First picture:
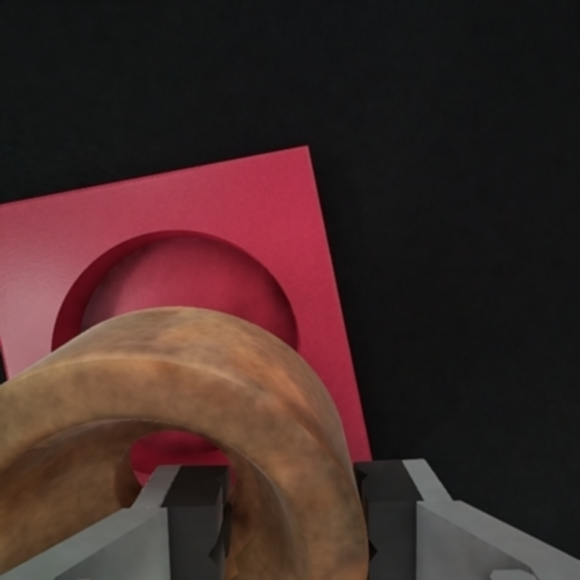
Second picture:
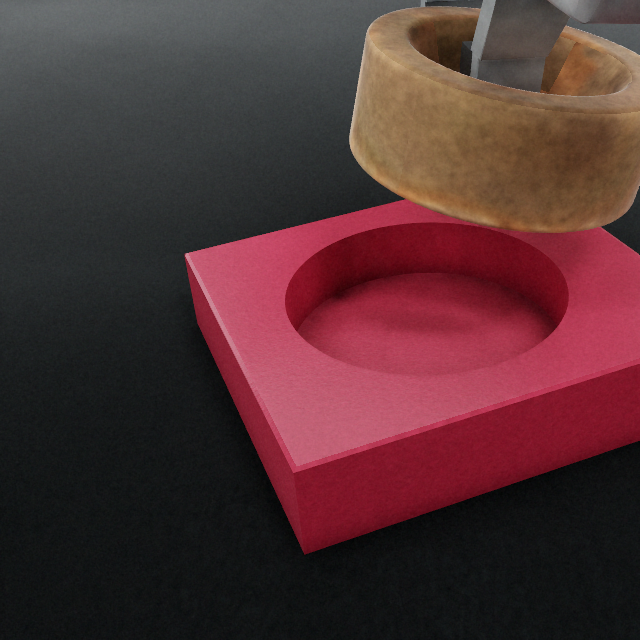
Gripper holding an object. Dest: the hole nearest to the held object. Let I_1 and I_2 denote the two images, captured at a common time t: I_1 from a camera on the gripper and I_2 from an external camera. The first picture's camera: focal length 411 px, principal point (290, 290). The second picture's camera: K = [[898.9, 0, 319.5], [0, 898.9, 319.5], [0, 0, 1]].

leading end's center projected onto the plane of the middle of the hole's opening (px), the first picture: (206, 419)
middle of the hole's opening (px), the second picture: (424, 289)
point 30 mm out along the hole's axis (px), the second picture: (422, 193)

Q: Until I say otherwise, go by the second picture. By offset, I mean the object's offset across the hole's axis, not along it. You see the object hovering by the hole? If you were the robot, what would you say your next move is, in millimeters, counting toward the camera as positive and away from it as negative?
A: +14.7 mm

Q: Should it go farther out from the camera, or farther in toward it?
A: Farther in toward the camera, 14.7 mm.
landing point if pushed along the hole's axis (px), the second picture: (486, 262)
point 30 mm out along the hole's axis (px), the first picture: (148, 372)

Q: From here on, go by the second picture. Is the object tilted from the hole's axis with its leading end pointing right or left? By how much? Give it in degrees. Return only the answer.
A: 12° left

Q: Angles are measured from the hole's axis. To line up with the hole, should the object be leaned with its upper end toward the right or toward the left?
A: Its upper end should be leaned toward the left.
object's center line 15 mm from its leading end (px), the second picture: (502, 112)
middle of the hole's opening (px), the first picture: (177, 353)
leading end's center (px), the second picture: (489, 164)
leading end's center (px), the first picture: (186, 459)

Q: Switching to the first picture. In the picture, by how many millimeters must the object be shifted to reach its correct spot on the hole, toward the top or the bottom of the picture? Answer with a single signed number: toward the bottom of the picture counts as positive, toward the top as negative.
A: -21.1 mm

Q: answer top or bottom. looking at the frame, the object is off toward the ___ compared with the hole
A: bottom
